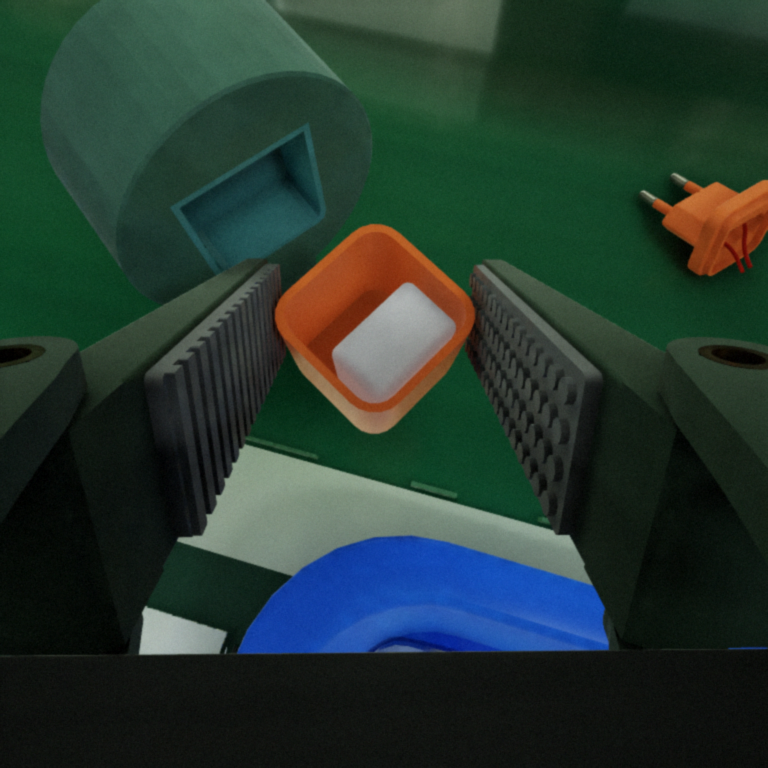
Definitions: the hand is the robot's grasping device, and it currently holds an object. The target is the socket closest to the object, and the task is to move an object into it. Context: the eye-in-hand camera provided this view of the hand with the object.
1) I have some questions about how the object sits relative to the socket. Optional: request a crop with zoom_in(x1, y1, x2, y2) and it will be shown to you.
zoom_in(60, 10, 510, 460)
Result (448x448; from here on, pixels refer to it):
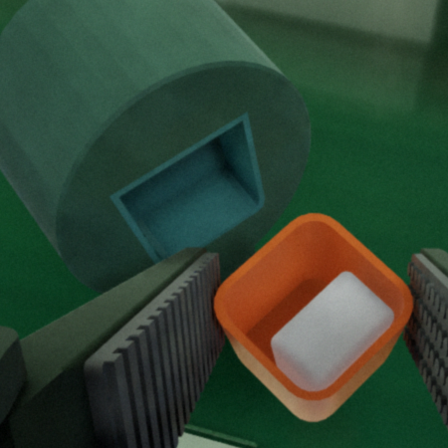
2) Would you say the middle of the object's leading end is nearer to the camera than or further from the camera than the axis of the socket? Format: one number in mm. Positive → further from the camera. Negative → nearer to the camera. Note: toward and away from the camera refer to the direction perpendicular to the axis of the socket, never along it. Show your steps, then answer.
Leading end at [265, 281], socket at [200, 201]
Gap along the axis ≈ 30.5 mm
Pushed straight in, it lands at [195, 194]
Its miss has a component of 8.3 px nearer to the camera
Scale that way ≈ 2.5 px/mm
Offset = 8.3 / 2.5 = 3.3 mm
Answer: -3.3
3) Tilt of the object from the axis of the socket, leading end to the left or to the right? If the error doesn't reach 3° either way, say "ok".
left
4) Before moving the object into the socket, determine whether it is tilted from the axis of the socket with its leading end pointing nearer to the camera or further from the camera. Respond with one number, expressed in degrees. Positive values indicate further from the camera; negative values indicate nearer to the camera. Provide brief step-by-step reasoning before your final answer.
If it were straight, the object would be seen about 65° from end-on
It's seen about 70° from end-on
Its tail end leans 70 - 65 = 5° further from the camera, so its leading end points nearer to the camera
Answer: -5
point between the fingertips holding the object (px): [313, 299]
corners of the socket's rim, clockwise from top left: [118, 197], [242, 120], [261, 205], [165, 268]
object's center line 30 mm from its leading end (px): [355, 367]
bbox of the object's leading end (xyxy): [209, 208, 306, 340]
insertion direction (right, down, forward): [-0.61, -0.76, 0.23]
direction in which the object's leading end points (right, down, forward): [-0.71, -0.69, 0.15]
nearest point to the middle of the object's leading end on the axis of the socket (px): [268, 286]
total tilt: 9°
